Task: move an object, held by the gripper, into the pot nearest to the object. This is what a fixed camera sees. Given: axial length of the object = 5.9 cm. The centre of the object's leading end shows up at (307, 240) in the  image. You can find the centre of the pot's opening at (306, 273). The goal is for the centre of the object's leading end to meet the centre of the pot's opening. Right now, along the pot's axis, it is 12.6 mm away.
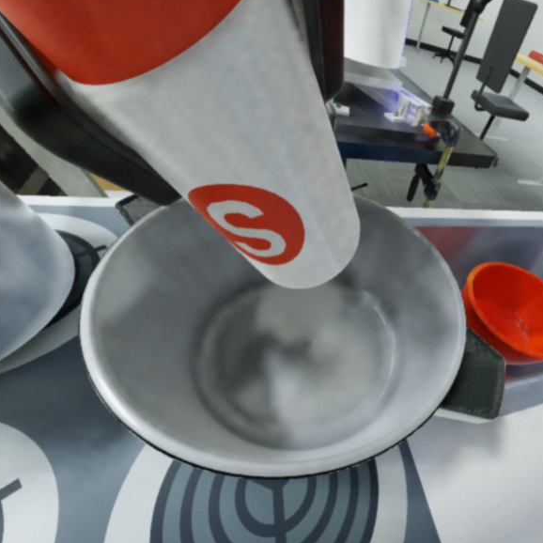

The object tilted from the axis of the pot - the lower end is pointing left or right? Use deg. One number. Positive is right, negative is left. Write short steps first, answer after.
Lower end at (307, 240)
30 mm back along its center line: (244, 137)
If it were straight, that would be at (307, 111)
The difference has a component of 63.7 px left
At about 5.61 px/mm, that's 63.7 / 5.61 = 11.4 mm
Its rear end leans asin(11.4 / 30) = 22° that way, so its lower end points right
So: +22

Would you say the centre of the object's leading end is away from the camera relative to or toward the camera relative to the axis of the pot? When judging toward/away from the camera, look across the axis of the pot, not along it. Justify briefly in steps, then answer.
Lower end at (307, 240), pot at (306, 273)
Gap along the axis ≈ 12.6 mm
Pushed straight in, it lands at (307, 270)
Its miss has a component of 3.2 px away from the camera
Scale that way ≈ 2.03 px/mm
Offset = 3.2 / 2.03 = 1.6 mm
So: Away

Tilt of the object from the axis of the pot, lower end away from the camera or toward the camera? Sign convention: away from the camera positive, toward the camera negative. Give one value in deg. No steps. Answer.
+15

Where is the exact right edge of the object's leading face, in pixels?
(360, 231)

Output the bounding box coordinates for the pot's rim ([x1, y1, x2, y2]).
[92, 182, 459, 462]

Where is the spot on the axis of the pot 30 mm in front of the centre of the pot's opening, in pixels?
(306, 183)

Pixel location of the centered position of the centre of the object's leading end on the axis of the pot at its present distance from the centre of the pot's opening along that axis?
(306, 244)
